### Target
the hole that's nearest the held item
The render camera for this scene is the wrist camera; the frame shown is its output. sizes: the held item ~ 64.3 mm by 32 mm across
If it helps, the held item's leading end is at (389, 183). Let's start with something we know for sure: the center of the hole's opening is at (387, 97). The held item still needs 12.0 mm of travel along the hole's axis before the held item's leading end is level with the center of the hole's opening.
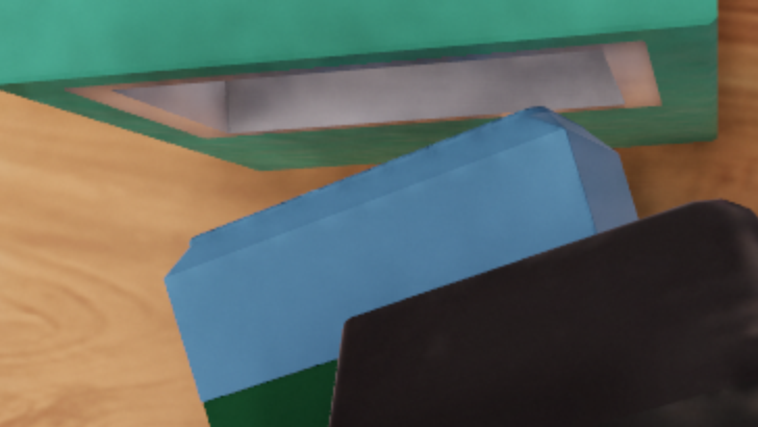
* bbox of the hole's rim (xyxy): [109, 49, 625, 133]
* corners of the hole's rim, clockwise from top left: (109, 90), (602, 49), (625, 104), (227, 133)
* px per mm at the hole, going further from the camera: 1.4
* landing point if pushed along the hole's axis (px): (385, 103)
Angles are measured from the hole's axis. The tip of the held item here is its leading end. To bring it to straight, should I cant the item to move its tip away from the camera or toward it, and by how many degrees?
Tip toward the camera, 4°
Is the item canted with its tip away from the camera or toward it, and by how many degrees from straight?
Tip away from the camera, 4°
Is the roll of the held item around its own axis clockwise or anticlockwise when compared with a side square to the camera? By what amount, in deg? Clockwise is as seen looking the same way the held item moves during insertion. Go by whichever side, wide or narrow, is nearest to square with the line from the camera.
anticlockwise, 22 degrees
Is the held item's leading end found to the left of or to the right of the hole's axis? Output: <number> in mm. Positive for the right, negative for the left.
0
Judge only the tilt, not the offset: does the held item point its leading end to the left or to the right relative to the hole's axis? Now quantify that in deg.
left, 14 degrees
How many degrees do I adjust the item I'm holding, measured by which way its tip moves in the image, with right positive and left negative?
14°
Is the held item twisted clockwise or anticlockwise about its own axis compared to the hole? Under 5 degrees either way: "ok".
anticlockwise
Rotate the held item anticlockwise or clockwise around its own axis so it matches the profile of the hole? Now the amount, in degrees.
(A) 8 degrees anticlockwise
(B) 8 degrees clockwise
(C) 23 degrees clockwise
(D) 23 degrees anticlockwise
B
